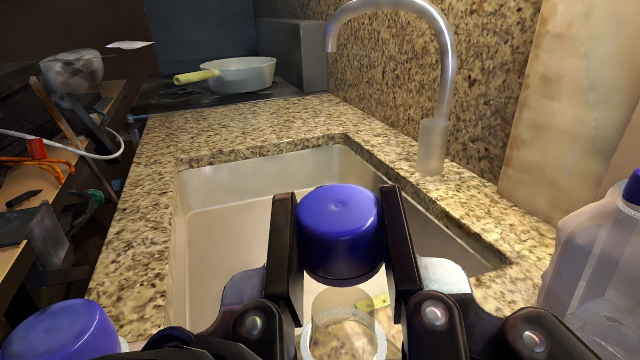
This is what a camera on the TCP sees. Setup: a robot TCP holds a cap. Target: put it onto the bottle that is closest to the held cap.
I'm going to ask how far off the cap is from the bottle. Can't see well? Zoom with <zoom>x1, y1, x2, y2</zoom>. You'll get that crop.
<zoom>200, 110, 450, 360</zoom>
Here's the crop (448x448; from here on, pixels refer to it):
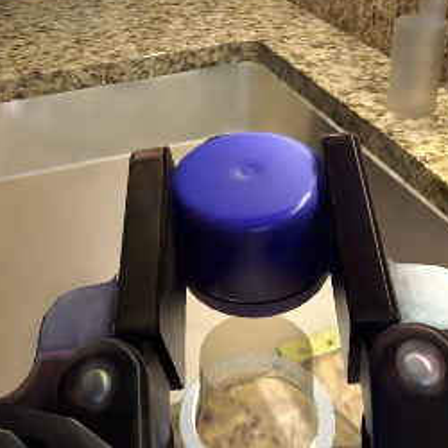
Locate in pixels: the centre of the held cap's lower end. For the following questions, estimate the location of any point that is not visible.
[255, 259]
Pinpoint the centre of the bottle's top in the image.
[256, 353]
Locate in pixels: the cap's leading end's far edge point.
[254, 209]
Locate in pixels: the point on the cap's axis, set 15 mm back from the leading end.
[249, 200]
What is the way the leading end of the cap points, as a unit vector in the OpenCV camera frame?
[0.10, 0.84, 0.54]
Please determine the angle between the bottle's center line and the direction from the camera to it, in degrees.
42
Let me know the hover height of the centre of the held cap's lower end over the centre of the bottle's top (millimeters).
19.1
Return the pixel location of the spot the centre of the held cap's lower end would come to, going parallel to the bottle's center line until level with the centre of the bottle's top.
[256, 331]
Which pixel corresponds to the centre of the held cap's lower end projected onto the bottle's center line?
[255, 279]
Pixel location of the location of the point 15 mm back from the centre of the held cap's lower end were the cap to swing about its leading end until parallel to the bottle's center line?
[254, 195]
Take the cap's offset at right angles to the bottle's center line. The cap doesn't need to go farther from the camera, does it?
No, it doesn't.
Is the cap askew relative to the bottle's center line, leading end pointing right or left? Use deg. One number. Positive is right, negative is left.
+4
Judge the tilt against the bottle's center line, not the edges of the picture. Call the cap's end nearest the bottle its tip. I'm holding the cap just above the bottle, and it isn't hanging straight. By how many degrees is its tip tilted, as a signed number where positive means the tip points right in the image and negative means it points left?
4°
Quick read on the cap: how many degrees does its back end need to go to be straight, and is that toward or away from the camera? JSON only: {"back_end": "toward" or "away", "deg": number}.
{"back_end": "away", "deg": 6}
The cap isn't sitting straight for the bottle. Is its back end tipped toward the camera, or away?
Toward
